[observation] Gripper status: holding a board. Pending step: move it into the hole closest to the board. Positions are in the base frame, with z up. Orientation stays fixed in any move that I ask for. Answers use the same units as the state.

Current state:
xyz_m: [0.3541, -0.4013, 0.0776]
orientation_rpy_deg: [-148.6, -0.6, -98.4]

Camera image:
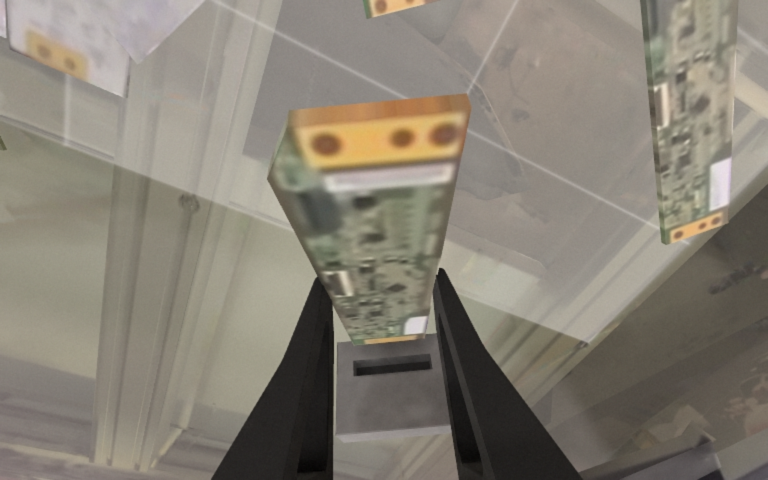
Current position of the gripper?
[0.3541, -0.4013, 0.0776]

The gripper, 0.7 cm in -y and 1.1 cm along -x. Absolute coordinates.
[0.3431, -0.4083, 0.0776]
